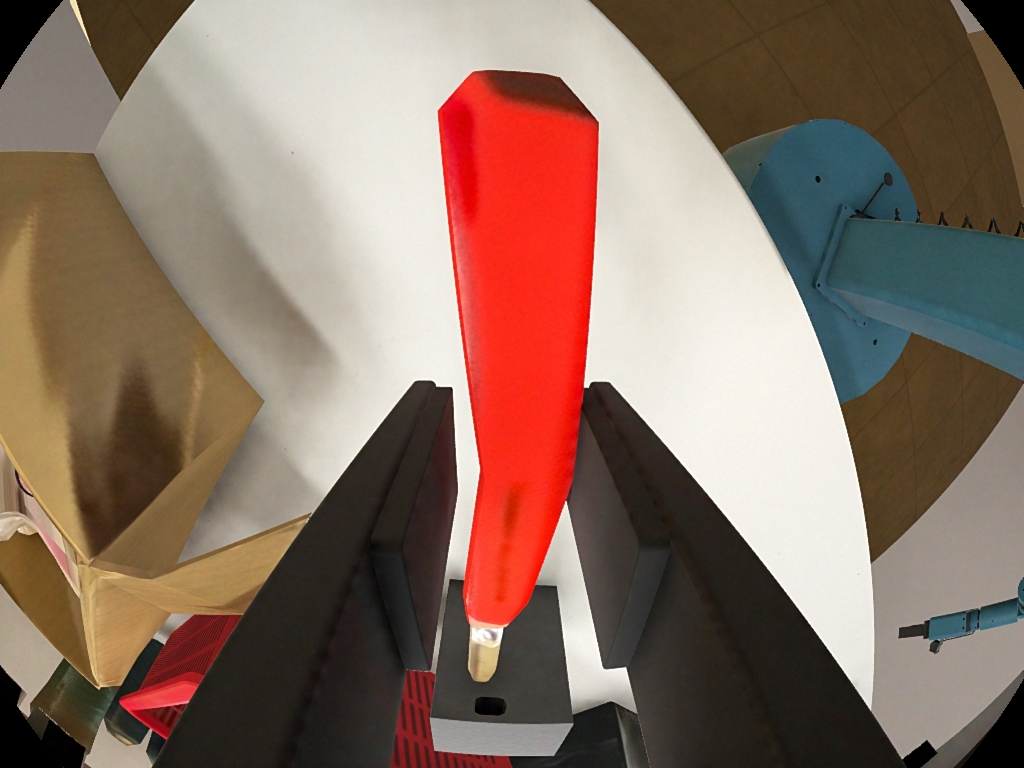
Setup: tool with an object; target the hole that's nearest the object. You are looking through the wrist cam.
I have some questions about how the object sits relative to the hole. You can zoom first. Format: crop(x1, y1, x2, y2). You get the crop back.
crop(400, 590, 550, 740)
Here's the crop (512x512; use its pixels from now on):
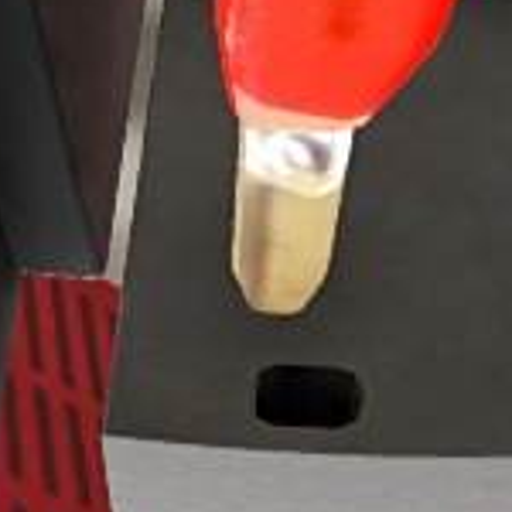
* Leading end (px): [276, 296]
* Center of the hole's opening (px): [306, 396]
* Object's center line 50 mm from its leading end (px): [295, 36]
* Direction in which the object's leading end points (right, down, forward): [-0.08, 0.90, 0.42]
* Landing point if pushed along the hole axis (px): [269, 363]
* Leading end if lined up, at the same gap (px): [317, 332]
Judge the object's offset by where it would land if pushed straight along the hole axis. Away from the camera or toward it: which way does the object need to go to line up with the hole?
toward
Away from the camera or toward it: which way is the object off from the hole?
away
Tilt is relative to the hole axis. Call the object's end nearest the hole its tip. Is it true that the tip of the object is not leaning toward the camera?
Yes
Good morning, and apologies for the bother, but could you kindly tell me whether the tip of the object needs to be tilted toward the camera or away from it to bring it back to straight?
Toward
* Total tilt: 5°
